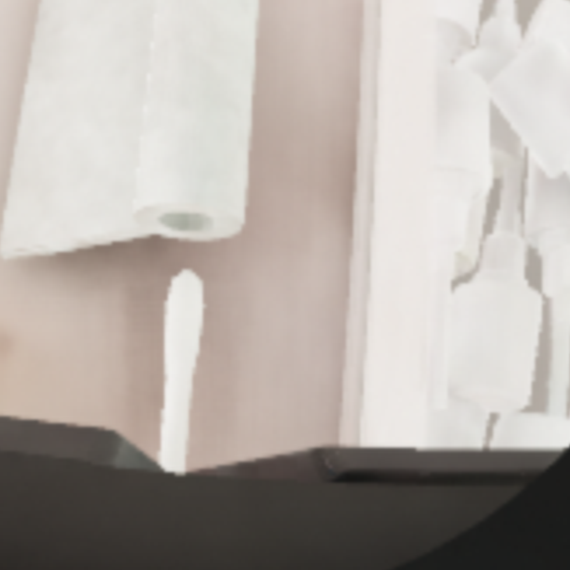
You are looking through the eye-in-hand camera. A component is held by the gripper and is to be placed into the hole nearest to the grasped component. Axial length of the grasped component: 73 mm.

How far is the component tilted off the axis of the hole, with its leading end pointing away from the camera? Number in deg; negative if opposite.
0
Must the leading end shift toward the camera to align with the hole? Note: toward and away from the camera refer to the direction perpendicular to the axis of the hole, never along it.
yes
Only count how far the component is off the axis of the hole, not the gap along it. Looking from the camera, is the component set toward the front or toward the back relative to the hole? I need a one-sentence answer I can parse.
It is set toward the back.
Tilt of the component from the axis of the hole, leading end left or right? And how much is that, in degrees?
0°
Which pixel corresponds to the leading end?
[187, 272]
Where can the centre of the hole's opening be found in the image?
[188, 222]
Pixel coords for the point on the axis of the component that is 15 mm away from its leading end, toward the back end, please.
[177, 395]
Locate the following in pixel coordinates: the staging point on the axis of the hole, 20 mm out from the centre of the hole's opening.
[173, 390]
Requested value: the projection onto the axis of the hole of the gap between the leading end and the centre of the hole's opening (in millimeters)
5
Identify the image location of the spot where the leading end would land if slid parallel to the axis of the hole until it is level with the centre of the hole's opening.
[191, 235]
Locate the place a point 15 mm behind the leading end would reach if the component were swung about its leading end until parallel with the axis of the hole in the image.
[177, 395]
